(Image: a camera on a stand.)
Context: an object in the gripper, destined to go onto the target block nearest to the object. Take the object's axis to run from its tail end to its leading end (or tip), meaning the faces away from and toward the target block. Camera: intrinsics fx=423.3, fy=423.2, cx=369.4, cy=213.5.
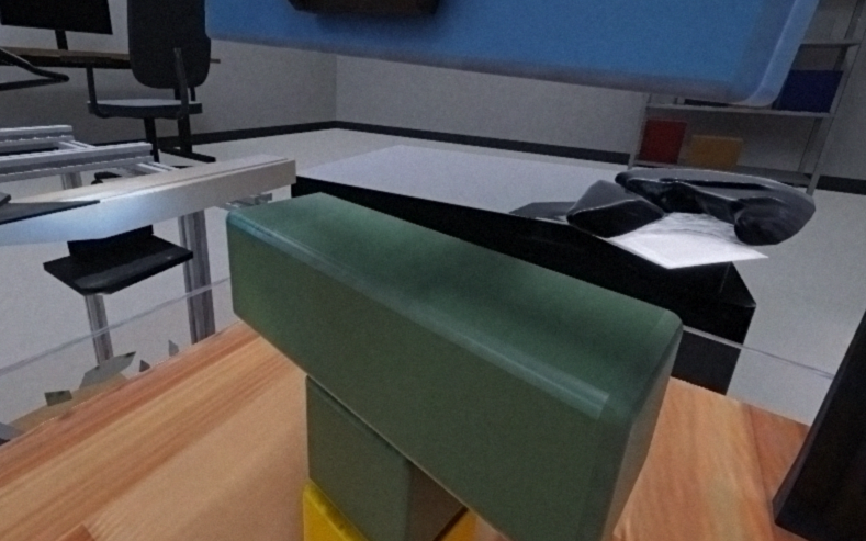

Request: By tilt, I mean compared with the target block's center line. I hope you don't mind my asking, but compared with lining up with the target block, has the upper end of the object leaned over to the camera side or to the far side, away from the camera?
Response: Camera side
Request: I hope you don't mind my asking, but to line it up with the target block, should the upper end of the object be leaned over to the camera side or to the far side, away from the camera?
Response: Far side
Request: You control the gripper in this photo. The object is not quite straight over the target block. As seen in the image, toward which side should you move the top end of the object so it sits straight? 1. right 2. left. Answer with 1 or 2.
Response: 2
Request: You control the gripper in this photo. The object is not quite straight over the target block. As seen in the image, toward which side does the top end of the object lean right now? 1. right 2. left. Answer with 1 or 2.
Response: 1
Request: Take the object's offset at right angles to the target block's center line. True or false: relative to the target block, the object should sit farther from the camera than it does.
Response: True
